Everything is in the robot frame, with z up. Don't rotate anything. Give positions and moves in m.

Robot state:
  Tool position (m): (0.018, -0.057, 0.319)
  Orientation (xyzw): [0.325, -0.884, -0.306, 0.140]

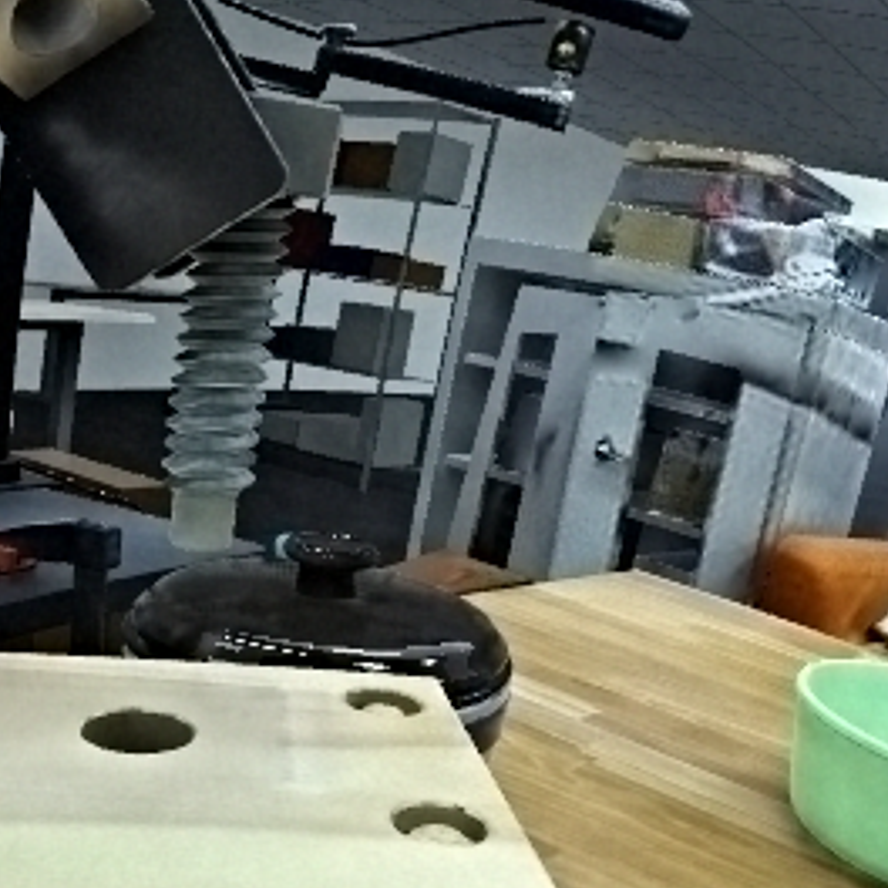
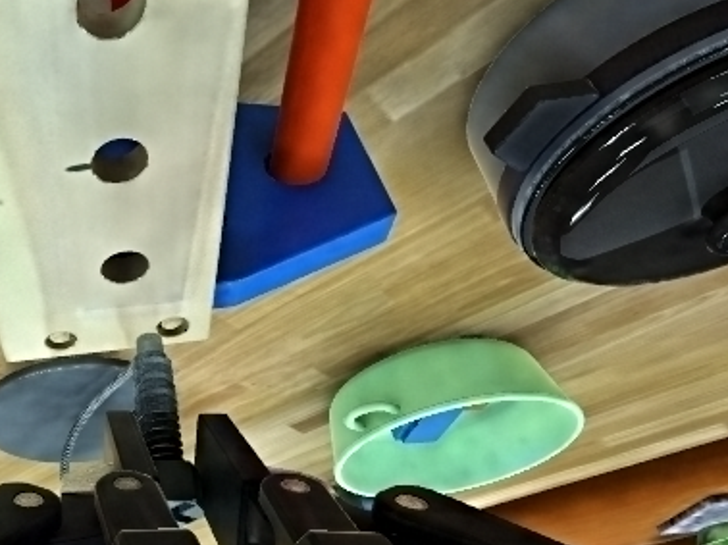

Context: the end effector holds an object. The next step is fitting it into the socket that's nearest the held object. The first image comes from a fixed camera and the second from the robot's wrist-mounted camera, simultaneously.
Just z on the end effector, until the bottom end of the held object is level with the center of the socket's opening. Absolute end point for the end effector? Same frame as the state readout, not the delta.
(0.018, -0.057, 0.297)
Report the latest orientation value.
[0.325, -0.884, -0.306, 0.140]
